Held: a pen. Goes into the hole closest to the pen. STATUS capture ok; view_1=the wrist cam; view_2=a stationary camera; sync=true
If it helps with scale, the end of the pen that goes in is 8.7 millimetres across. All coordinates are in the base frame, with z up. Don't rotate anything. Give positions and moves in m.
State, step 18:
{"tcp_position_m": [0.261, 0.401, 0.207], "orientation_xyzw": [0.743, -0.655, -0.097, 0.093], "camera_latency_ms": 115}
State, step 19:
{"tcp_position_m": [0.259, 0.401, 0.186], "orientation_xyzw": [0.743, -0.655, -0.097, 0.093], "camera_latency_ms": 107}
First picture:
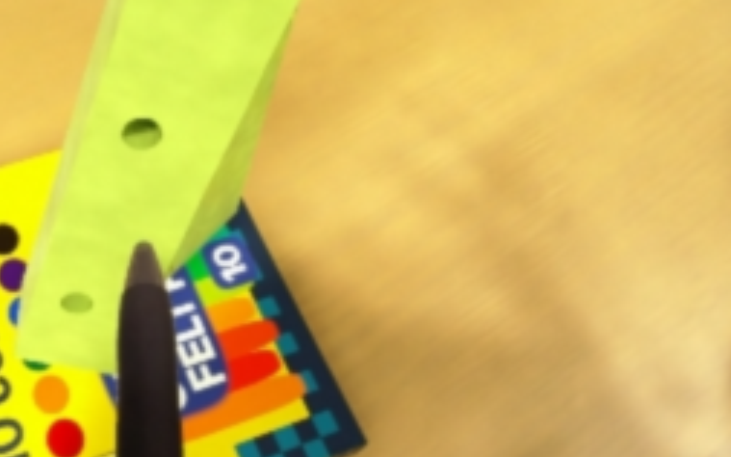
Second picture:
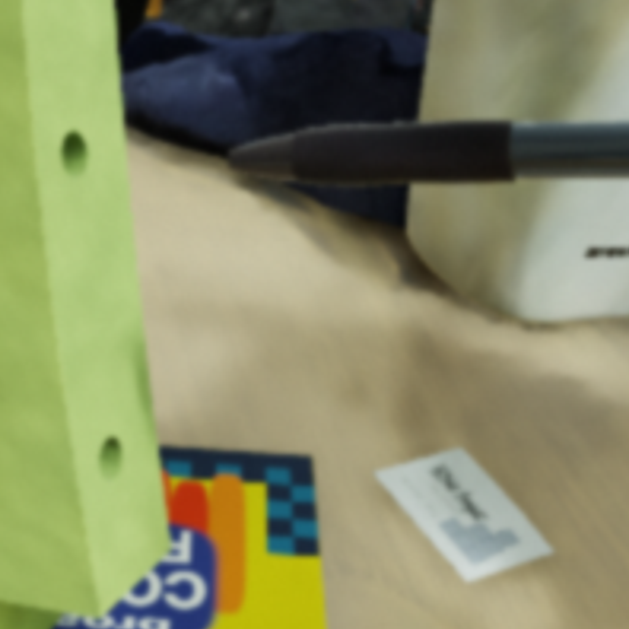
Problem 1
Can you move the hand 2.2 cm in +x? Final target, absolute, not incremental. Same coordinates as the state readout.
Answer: [0.281, 0.401, 0.186]

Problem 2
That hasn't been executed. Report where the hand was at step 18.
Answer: [0.261, 0.401, 0.207]

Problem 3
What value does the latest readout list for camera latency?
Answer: 107 ms
